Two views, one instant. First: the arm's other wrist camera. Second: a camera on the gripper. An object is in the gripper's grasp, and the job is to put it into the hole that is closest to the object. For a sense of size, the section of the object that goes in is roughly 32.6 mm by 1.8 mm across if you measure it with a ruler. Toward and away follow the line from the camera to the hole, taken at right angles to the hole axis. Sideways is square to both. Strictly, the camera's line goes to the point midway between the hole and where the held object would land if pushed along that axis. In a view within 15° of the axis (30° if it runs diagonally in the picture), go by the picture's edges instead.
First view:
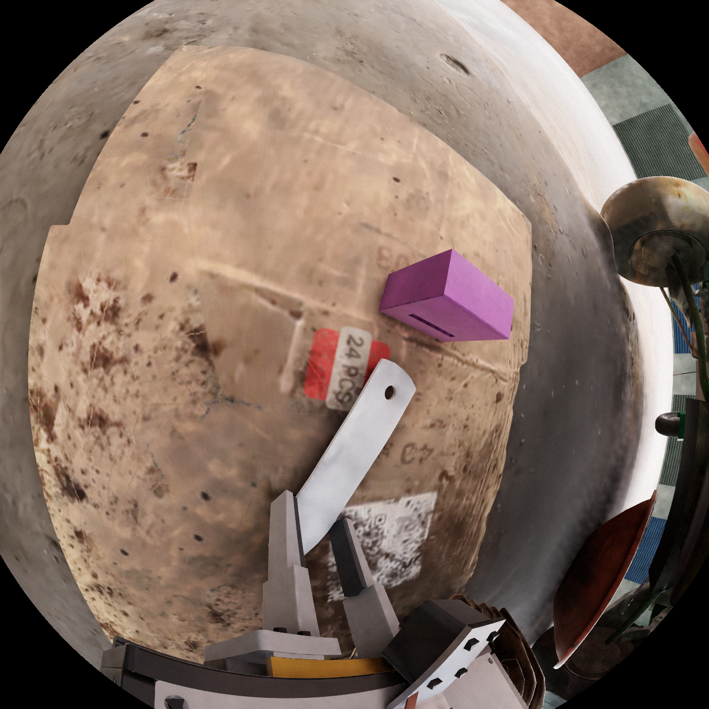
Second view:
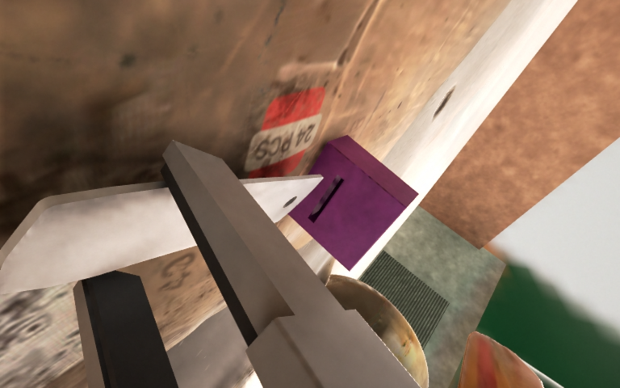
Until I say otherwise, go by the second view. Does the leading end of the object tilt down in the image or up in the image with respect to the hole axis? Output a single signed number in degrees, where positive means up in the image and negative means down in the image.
-7

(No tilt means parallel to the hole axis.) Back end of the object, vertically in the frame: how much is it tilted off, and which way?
7°, up

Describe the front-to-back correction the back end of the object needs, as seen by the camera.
Leaning away from the camera

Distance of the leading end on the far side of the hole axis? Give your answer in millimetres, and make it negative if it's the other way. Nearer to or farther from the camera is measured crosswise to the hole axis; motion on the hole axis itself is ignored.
-9.1

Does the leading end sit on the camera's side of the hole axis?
Yes

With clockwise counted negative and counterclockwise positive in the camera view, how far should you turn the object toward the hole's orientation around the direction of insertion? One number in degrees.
+8°

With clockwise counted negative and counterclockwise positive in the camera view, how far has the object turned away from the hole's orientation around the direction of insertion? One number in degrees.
-8°

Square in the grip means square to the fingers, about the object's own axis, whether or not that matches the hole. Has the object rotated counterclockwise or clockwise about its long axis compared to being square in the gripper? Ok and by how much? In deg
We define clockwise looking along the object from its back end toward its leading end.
Clockwise, 7 deg

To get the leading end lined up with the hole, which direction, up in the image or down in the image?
Down

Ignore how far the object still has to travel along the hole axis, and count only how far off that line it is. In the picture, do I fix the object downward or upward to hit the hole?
Fix it downward in the picture.

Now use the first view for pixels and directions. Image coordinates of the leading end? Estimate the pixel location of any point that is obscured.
[403, 370]

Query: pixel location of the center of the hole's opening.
[433, 326]

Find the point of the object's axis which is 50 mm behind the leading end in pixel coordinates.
[356, 448]

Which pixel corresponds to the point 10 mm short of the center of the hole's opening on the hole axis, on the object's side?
[429, 342]

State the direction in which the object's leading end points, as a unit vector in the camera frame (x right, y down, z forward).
[0.52, -0.81, 0.26]

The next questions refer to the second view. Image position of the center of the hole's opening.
[325, 200]

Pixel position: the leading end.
[300, 198]

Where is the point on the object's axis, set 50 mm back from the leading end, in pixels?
[246, 208]

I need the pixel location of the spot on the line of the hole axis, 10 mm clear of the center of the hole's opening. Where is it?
[316, 205]

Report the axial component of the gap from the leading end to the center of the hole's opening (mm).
30.5 mm

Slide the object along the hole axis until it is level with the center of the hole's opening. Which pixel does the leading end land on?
[330, 182]

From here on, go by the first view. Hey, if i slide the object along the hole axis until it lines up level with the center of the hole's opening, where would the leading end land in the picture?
[415, 319]

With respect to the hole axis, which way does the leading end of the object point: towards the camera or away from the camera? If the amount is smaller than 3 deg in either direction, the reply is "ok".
Away

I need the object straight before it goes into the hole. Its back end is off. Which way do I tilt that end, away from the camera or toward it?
Away from the camera.

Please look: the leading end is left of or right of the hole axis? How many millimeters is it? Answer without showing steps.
Left, 10.7 mm

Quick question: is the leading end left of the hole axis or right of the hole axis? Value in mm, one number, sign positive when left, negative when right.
10.7
